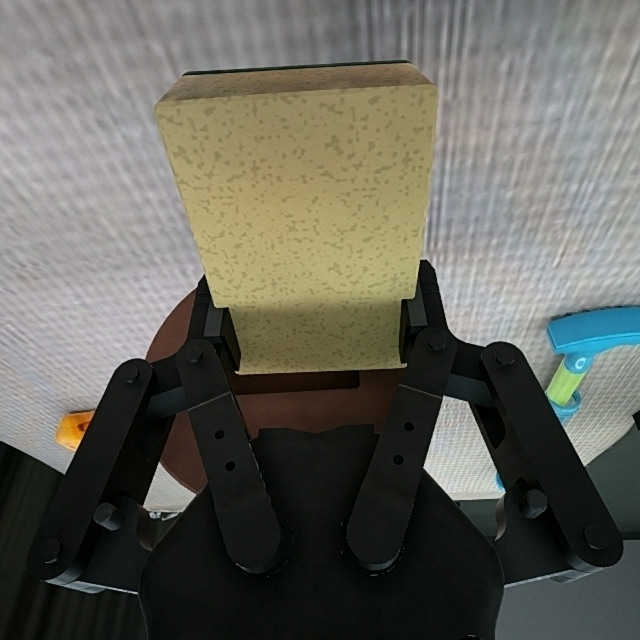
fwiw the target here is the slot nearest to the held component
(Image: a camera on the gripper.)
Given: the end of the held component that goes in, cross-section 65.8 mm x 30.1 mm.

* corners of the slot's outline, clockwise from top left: (204, 332), (357, 320), (360, 387), (193, 397)
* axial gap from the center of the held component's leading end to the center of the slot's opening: 4.5 mm

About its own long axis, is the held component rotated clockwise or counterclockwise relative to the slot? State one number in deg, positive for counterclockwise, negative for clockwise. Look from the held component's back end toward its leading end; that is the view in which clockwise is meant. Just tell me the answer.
1

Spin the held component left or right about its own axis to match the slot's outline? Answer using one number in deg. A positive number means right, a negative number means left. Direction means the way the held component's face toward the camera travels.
-1

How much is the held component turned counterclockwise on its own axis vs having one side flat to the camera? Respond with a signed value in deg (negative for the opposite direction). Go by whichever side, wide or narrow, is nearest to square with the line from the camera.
-4
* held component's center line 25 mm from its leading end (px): (315, 296)

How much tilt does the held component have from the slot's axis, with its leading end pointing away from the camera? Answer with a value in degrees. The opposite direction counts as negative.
-10

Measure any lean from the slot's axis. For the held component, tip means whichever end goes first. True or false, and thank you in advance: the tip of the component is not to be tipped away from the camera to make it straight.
False
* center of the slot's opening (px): (277, 358)
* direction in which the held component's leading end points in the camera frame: [0.07, 0.72, 0.69]
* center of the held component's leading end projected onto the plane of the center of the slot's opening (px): (322, 349)

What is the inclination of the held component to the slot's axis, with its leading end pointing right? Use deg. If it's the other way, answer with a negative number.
-8

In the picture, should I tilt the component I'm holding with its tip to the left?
No
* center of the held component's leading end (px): (320, 344)
